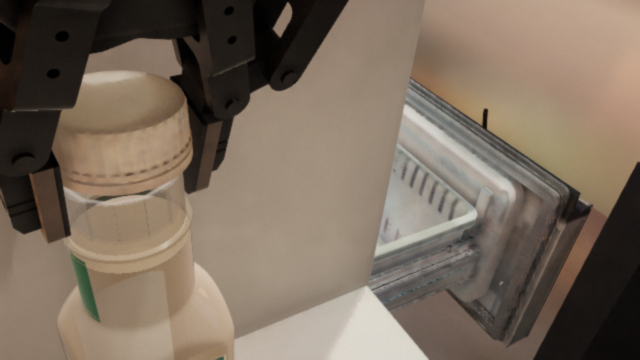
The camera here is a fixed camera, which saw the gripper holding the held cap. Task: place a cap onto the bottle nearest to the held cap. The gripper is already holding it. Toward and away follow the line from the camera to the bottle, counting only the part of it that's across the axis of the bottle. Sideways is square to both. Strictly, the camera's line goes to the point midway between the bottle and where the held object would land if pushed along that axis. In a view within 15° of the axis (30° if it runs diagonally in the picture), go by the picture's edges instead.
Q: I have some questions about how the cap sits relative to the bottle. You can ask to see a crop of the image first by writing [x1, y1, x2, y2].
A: [0, 40, 240, 280]
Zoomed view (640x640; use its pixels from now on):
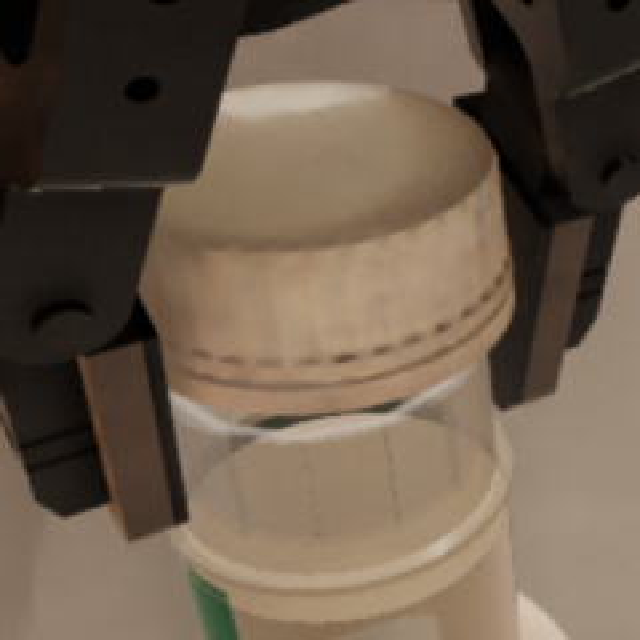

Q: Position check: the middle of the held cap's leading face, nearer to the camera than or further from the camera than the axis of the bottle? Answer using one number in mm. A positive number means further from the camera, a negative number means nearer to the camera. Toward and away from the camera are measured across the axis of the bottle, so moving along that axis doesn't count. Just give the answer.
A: -4.9

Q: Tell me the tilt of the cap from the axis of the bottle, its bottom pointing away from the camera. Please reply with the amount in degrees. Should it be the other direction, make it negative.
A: -1

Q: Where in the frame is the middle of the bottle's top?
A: [319, 344]

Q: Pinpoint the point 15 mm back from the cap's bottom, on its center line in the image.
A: [307, 189]

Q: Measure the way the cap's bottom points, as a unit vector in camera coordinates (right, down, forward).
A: [-0.07, 0.81, 0.58]

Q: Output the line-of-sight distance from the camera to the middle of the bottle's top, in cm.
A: 18.0 cm

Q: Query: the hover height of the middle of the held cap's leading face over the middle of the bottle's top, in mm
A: 8.2 mm

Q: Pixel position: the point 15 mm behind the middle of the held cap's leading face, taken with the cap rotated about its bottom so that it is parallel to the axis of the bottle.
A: [308, 191]

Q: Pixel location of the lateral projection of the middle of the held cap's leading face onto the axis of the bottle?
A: [309, 286]

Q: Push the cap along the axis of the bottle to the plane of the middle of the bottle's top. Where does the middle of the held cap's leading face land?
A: [337, 366]
